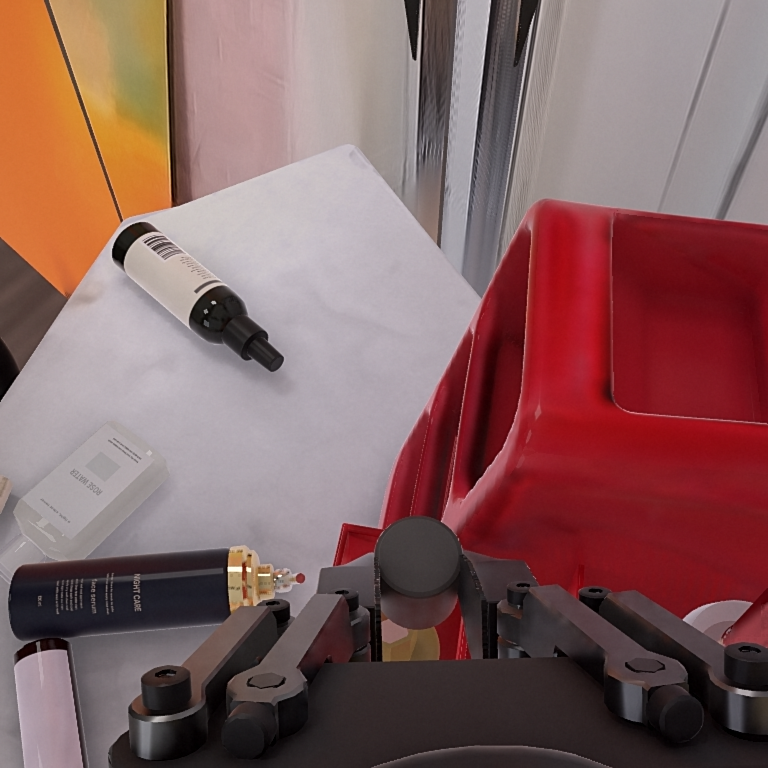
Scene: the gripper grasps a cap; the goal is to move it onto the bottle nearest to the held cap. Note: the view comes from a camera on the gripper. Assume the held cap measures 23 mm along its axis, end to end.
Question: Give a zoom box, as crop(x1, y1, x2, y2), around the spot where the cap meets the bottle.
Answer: crop(290, 550, 490, 750)
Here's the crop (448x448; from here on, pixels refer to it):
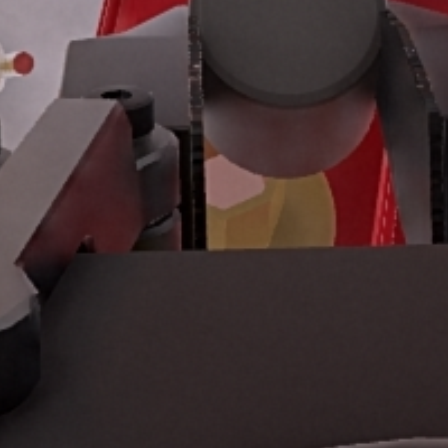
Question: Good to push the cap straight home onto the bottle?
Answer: Not yet. Shift the cap 7.5 mm to the left and 4.3 mm further from the camera. Then guide it straight on.
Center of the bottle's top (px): (221, 156)
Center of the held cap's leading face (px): (283, 91)
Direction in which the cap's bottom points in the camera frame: [0.01, 0.58, 0.82]
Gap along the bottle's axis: 34.7 mm
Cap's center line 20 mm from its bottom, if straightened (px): (288, 22)
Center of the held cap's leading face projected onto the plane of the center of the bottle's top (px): (276, 190)
